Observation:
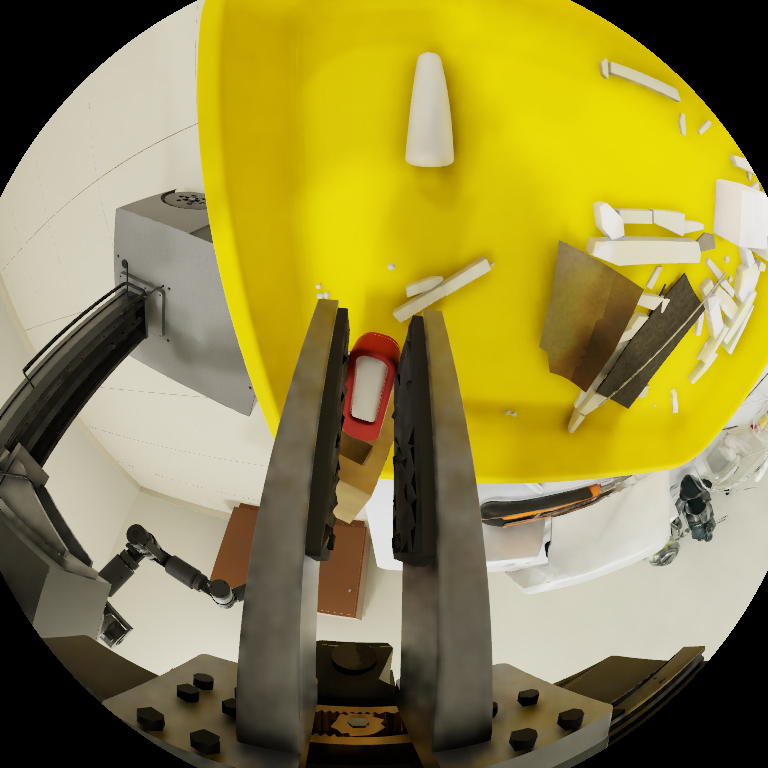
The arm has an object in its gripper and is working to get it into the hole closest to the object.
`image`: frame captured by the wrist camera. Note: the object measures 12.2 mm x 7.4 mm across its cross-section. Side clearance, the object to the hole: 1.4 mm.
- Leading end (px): [361, 430]
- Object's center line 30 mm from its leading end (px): [373, 367]
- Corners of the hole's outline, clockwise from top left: [339, 428], [374, 446], [365, 467], [327, 448]
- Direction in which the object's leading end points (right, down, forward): [-0.16, 0.65, 0.74]
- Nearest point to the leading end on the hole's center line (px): [362, 426]
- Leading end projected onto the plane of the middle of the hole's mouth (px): [351, 452]
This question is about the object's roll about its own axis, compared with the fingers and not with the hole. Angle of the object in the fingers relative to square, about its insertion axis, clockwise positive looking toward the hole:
+14°
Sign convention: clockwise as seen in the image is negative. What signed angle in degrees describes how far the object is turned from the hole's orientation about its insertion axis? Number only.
6
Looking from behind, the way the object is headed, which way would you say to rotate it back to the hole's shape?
Clockwise.
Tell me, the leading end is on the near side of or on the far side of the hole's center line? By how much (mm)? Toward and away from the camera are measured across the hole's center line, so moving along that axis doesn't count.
Near side, 2 mm
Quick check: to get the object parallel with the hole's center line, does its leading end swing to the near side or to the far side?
Near side
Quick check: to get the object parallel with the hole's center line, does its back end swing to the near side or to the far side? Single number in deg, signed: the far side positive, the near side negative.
8
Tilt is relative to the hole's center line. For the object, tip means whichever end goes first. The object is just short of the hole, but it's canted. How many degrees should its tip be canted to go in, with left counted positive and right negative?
+9°
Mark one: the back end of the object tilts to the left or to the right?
left
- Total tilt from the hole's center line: 12 deg
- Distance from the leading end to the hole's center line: 2 mm
